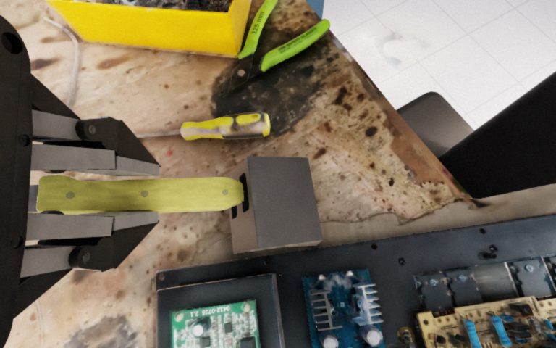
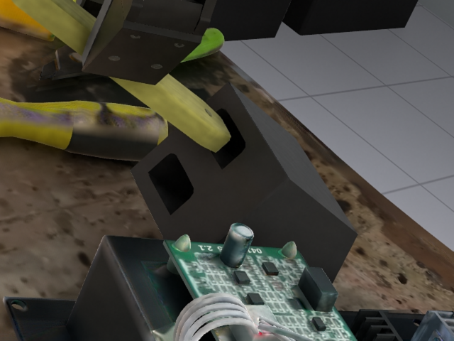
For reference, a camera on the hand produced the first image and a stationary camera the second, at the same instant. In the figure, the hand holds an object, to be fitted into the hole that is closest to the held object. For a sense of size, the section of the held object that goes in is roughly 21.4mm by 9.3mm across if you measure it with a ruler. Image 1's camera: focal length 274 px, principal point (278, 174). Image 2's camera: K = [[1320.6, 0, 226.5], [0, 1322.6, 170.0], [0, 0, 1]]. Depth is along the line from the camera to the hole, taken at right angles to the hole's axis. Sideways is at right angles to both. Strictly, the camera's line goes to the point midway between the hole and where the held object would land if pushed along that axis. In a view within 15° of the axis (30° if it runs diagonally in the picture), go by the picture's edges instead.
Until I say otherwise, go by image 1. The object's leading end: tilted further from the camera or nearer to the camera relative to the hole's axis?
nearer
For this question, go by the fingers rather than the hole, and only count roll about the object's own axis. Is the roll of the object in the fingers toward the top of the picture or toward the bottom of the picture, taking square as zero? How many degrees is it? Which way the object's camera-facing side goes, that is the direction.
up, 13 degrees
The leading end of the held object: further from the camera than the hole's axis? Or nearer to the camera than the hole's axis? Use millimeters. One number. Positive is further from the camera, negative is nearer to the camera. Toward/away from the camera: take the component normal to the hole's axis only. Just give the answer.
0
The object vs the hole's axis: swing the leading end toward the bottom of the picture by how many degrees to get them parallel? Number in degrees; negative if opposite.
-1
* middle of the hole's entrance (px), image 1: (244, 192)
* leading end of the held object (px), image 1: (242, 192)
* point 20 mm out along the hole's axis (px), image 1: (215, 193)
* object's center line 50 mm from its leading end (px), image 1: (163, 194)
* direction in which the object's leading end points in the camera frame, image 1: [0.91, 0.00, 0.42]
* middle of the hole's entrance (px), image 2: (222, 137)
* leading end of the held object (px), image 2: (220, 136)
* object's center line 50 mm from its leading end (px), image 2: (133, 71)
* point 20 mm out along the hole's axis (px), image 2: (190, 111)
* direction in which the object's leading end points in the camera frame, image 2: [0.60, 0.43, 0.67]
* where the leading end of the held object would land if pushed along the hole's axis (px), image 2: (222, 137)
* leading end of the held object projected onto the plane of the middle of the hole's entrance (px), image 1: (244, 192)
